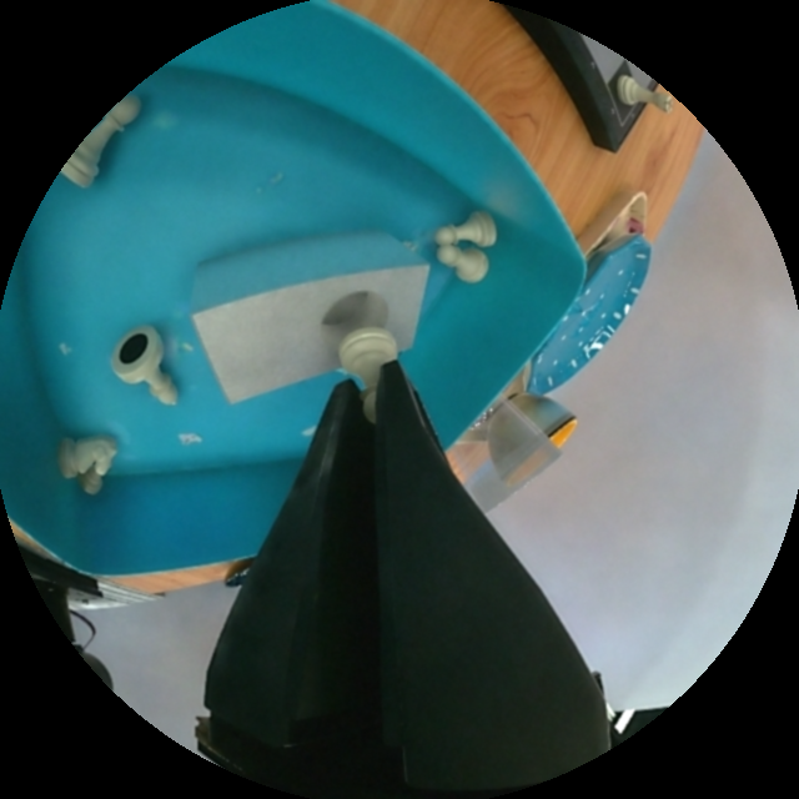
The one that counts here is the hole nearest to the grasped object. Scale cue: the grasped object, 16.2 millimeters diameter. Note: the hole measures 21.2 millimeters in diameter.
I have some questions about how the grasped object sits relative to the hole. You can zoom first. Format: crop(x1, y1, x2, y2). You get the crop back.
crop(250, 260, 430, 440)
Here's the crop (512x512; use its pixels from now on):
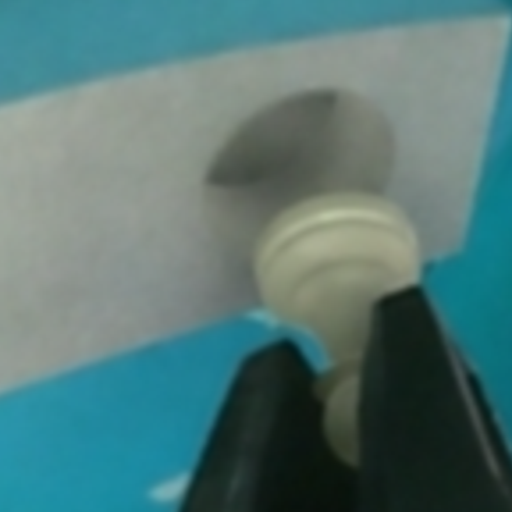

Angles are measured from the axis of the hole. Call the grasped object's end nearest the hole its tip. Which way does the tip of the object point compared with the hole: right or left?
Right

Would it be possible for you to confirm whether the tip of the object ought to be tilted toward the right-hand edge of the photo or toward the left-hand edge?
It ought to be tilted toward the left-hand edge.

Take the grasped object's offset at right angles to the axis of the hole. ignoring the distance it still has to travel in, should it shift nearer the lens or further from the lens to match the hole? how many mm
nearer the lens, 5.1 mm

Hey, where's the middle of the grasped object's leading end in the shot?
(334, 248)

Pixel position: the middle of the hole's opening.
(302, 180)

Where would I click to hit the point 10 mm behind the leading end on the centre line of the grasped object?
(351, 327)

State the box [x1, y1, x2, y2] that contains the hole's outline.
[202, 87, 396, 262]

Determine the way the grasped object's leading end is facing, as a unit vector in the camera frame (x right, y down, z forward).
[-0.22, -0.84, 0.50]

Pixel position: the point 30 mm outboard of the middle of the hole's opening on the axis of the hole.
(454, 396)

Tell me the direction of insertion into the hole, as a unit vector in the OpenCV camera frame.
[-0.49, -0.72, 0.49]

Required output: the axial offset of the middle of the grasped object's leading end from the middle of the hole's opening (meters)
0.0056 m

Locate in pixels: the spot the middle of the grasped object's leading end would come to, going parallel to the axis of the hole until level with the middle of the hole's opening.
(312, 216)

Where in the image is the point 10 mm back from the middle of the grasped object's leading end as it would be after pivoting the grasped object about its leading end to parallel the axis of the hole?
(379, 314)

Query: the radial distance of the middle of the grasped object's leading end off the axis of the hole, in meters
0.0053 m
